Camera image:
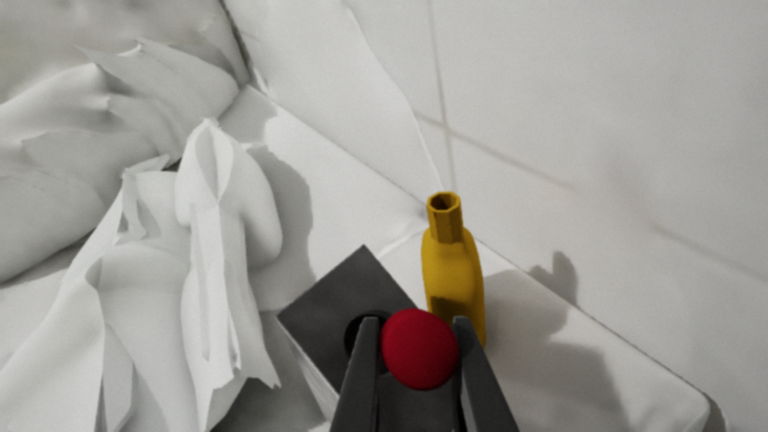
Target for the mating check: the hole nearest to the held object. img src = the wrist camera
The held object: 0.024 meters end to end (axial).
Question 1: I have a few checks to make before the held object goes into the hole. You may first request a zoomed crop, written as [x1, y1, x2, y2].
[330, 252, 510, 432]
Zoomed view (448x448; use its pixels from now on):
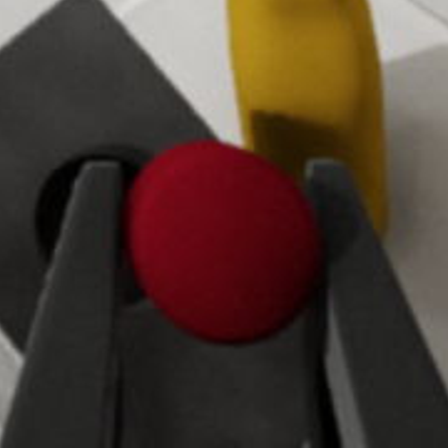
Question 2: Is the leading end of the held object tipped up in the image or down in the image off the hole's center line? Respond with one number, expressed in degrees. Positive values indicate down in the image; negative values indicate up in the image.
-5
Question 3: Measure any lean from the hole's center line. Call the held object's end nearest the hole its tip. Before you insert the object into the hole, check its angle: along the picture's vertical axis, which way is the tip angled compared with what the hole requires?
Up
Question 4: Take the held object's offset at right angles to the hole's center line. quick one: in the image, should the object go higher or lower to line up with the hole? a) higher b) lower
a
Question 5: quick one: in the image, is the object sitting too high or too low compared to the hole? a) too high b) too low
b
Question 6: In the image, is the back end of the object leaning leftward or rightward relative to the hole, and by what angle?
Leftward, 5°
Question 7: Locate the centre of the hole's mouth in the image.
(116, 227)
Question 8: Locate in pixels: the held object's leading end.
(211, 233)
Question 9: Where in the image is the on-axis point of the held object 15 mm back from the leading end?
(234, 243)
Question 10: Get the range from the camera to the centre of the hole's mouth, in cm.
15.5 cm
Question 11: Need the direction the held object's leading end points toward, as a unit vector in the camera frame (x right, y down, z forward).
[-0.07, 0.19, 0.98]
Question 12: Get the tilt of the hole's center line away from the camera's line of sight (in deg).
8
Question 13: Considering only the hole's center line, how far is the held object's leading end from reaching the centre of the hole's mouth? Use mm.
Can't tell exactly when looking along the axis: roughly 15 to 32 mm. A side view would settle it.
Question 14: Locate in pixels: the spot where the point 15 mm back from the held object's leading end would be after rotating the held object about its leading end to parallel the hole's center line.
(248, 226)
